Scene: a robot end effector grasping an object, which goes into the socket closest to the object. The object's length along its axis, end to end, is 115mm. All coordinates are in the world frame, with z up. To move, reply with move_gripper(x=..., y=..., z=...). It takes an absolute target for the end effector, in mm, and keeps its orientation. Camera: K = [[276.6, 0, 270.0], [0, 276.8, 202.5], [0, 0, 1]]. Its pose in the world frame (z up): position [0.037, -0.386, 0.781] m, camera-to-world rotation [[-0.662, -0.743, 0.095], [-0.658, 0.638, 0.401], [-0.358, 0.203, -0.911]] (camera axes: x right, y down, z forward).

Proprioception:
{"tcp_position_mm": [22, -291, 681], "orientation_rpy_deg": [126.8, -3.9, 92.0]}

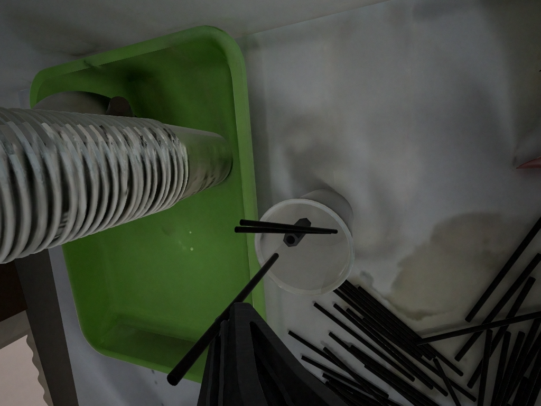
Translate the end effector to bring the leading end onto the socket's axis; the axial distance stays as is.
move_gripper(x=22, y=-291, z=681)
